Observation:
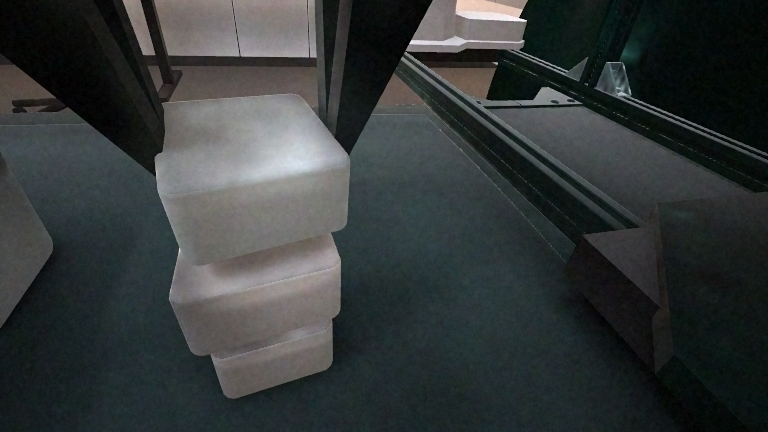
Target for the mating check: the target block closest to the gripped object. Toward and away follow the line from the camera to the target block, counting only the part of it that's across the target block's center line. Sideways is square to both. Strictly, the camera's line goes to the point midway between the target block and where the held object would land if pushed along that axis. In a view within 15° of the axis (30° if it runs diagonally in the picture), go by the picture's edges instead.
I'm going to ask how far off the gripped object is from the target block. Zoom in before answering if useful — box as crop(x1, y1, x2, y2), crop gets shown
crop(120, 80, 410, 370)
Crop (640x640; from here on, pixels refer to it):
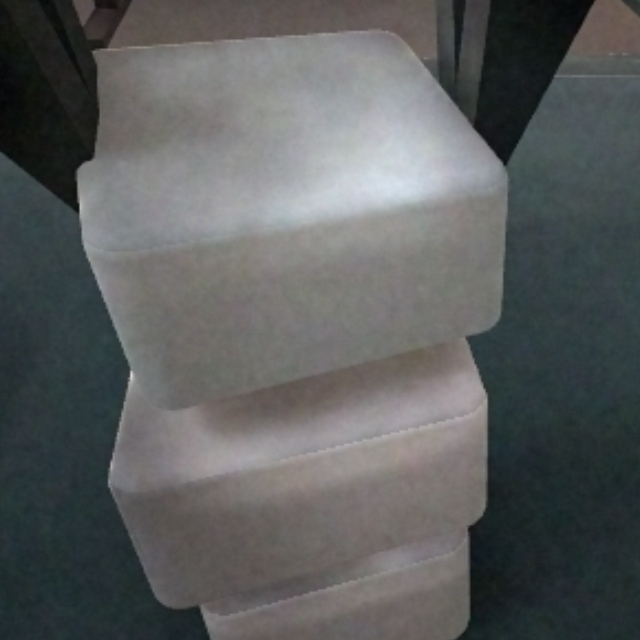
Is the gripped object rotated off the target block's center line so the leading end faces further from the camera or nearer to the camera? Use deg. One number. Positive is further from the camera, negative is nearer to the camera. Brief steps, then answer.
Leading end at (302, 263)
20 mm back along its center line: (279, 124)
If it were straight, that would be at (280, 115)
The difference has a component of 7.4 px nearer to the camera
At about 3.65 px/mm, that's 7.4 / 3.65 = 2.0 mm
Its top leans asin(2.0 / 20) = 6° that way, so its leading end points further from the camera
Answer: 6
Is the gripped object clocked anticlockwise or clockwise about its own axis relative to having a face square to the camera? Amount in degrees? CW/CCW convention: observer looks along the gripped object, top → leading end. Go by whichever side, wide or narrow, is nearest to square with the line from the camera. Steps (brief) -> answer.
Across its leading end, its midline runs from (128, 300) to (451, 232)
Square to the camera, that would run from (127, 287) to (457, 243)
So it's rolled about 7° anticlockwise
Answer: anticlockwise, 7°
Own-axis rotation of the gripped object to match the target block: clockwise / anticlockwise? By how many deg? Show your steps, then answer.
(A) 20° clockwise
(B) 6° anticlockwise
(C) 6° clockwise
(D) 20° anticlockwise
Across its leading end, its midline runs from (128, 300) to (451, 232)
Matched to the target block, that would run from (127, 289) to (456, 241)
So it's rolled about 6° anticlockwise
Answer: C
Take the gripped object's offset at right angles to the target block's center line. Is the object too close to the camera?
No.
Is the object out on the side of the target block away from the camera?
Yes
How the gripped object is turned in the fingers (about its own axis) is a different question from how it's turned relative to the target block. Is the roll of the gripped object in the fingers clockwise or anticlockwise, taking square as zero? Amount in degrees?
anticlockwise, 6°
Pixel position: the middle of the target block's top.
(301, 339)
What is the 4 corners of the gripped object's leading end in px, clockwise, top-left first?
(113, 204), (405, 156), (510, 328), (146, 426)
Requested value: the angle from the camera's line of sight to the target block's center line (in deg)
52°
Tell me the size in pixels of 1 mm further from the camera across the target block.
4.8
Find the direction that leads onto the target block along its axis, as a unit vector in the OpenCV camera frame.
[-0.08, 0.81, 0.58]
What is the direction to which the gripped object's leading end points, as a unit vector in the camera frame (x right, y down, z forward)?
[-0.10, 0.74, 0.66]
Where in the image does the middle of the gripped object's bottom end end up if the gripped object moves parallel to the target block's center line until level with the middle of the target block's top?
(310, 313)
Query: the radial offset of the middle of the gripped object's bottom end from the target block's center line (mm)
5.6 mm
